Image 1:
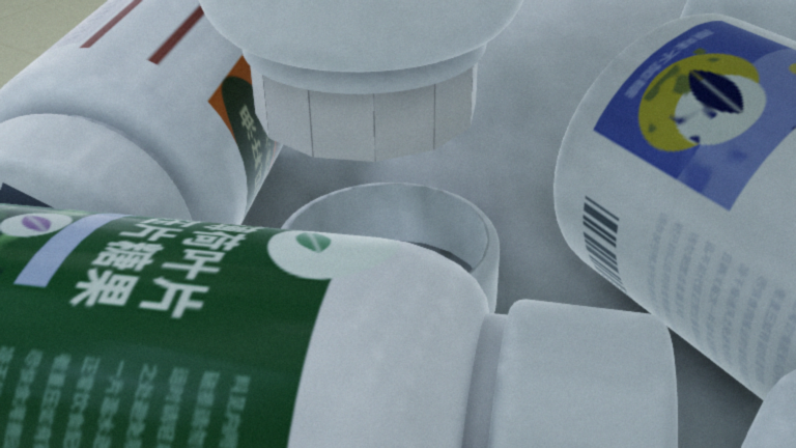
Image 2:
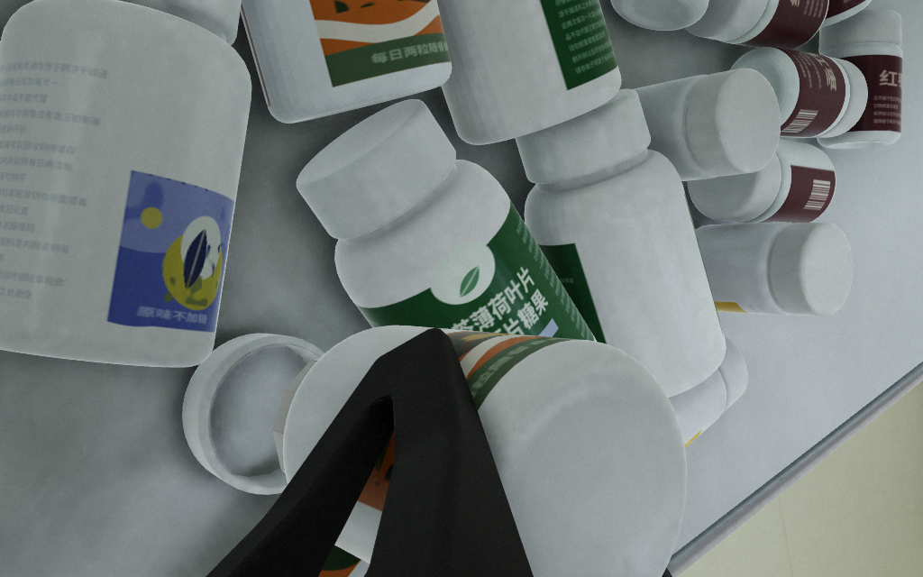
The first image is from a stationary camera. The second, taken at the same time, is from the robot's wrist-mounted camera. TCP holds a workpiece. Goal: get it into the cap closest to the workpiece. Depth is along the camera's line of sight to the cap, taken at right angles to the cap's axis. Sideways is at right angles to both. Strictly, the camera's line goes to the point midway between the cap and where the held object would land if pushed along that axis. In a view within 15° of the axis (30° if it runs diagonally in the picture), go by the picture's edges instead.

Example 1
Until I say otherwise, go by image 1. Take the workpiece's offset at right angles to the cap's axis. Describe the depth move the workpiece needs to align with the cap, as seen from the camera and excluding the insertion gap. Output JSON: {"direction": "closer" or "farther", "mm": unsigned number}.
{"direction": "farther", "mm": 3.2}

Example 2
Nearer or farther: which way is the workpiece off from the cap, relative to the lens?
Nearer

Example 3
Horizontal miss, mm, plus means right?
-2.0 mm

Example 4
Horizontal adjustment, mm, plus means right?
2.0 mm
